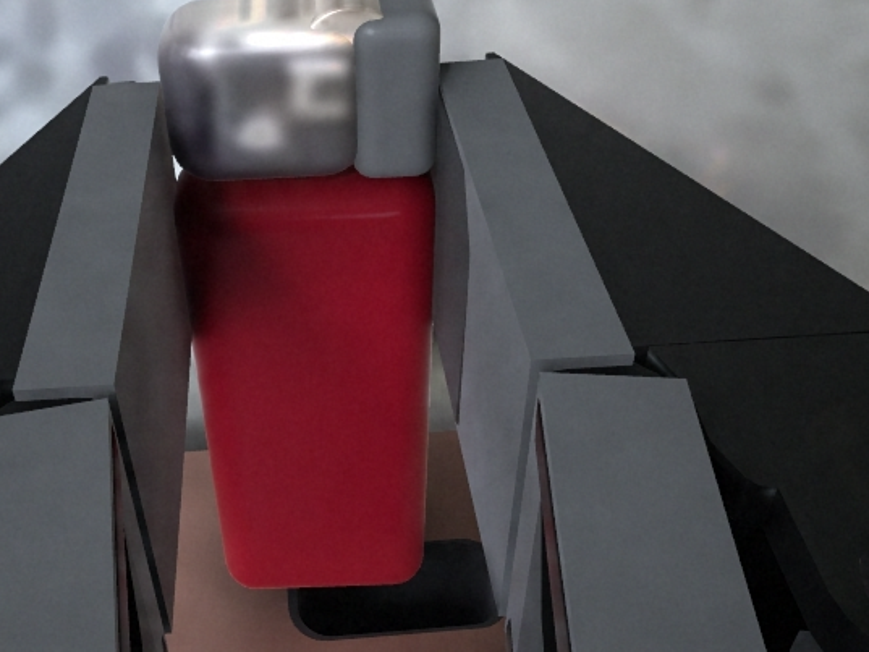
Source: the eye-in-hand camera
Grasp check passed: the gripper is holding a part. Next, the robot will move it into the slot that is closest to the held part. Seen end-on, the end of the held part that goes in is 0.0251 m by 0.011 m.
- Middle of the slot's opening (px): (396, 587)
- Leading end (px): (323, 560)
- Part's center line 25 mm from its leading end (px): (317, 431)
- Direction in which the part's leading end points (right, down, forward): [0.06, 0.82, 0.57]
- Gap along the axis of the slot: 3 mm
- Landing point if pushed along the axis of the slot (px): (324, 575)

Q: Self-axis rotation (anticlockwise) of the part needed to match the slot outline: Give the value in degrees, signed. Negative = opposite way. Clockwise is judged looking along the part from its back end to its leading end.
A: 3.2

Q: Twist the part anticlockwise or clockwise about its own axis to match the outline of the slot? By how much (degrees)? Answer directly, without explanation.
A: 3.2 degrees anticlockwise

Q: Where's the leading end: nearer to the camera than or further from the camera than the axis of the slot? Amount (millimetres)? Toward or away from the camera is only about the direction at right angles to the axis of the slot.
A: 2 mm further

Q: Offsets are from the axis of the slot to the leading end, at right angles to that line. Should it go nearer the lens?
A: Yes

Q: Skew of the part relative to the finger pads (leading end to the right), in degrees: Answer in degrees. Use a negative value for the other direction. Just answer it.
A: -0.4

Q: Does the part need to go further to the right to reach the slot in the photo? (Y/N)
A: Y

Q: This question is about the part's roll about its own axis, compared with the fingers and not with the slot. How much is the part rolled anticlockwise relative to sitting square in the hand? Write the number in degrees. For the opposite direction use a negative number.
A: -1.3
